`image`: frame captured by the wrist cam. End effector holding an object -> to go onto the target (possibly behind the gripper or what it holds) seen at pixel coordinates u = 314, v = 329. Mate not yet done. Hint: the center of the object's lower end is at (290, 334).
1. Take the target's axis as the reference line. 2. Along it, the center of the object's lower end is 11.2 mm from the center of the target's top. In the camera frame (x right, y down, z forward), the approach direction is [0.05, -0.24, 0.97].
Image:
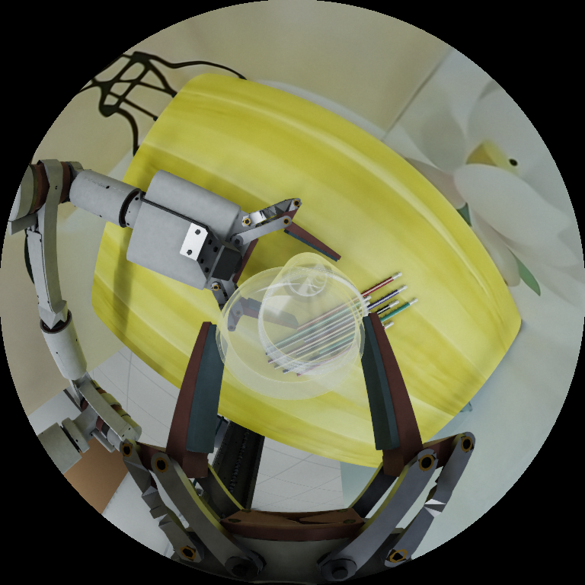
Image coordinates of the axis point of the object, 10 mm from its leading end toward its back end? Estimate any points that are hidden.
(289, 345)
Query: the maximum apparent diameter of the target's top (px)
112
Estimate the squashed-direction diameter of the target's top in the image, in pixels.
102
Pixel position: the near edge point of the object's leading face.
(288, 266)
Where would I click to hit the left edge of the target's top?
(256, 329)
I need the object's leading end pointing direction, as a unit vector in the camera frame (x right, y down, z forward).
[0.03, -0.32, 0.95]
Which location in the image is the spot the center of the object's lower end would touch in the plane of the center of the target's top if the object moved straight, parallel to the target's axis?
(291, 326)
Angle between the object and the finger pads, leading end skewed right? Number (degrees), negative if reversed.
1
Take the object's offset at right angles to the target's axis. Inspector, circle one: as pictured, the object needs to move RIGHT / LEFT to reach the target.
Right
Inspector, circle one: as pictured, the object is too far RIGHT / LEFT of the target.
Left
